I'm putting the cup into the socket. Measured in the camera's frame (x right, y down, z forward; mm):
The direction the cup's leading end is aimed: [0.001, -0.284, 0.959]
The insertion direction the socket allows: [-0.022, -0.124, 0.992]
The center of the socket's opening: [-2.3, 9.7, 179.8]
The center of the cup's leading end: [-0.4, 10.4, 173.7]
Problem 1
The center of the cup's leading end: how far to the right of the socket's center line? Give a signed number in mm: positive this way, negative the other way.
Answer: 1.8
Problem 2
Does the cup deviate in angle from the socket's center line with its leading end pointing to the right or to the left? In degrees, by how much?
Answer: 1.3 degrees right
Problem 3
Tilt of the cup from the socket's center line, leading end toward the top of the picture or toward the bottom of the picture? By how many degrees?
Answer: 9.4 degrees up
